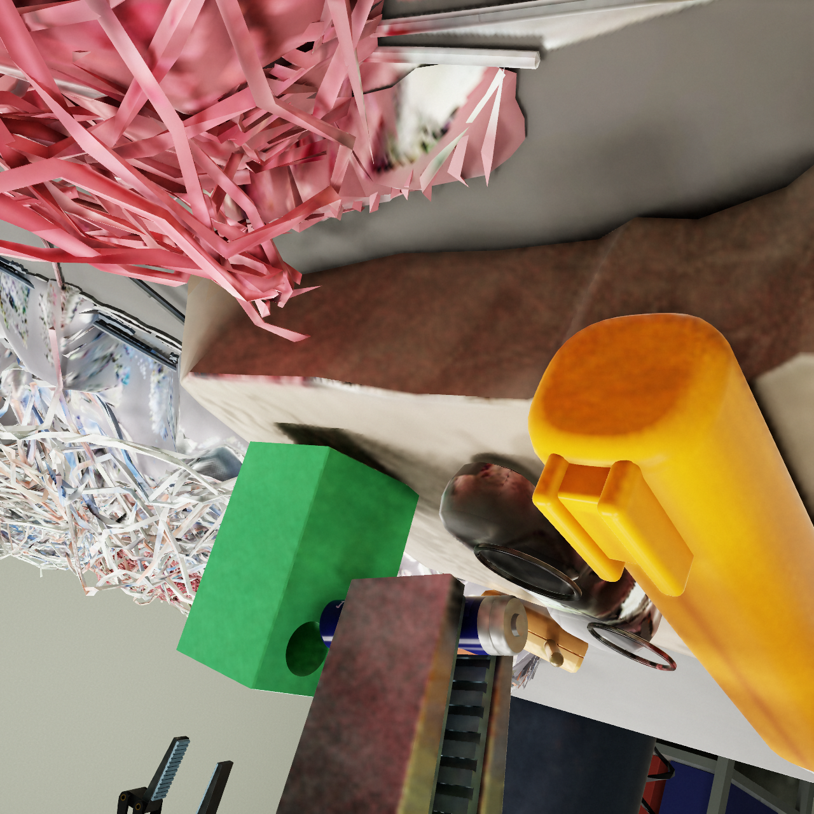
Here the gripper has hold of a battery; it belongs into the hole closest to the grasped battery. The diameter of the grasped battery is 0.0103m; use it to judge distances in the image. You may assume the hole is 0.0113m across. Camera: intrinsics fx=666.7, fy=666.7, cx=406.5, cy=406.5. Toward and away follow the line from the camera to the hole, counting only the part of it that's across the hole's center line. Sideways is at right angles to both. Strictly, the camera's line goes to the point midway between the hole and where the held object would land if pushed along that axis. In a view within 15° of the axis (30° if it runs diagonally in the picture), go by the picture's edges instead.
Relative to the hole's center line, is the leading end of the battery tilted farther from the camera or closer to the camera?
closer

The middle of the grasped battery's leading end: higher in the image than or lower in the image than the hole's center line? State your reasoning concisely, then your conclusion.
Leading end at (334, 624), hole at (307, 648)
Gap along the axis ≈ 2.5 mm
Pushed straight in, it lands at (326, 622)
Its miss has a component of 31.7 px up in the image
Scale that way ≈ 4.97 px/mm
Offset = 31.7 / 4.97 = 6.4 mm
Answer: higher

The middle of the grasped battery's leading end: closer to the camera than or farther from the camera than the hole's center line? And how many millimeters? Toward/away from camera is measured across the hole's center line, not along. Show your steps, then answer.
Leading end at (334, 624), hole at (307, 648)
Gap along the axis ≈ 2.5 mm
Pushed straight in, it lands at (326, 622)
Its miss has a component of 8.5 px farther from the camera
Scale that way ≈ 3.45 px/mm
Offset = 8.5 / 3.45 = 2.5 mm
Answer: farther, 2.5 mm

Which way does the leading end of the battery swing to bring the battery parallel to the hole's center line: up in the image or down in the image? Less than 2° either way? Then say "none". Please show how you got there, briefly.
Leading end at (334, 624)
30 mm back along its center line: (452, 624)
If it were straight, that would be at (440, 661)
The difference has a component of 39.1 px up in the image
At about 5.62 px/mm, that's 39.1 / 5.62 = 7.0 mm
Its back end leans asin(7.0 / 30) = 13° that way, so its leading end points down in the image
Answer: up
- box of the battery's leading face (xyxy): [317, 599, 349, 650]
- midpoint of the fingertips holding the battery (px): (430, 620)
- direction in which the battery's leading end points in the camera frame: [-0.80, 0.18, 0.56]
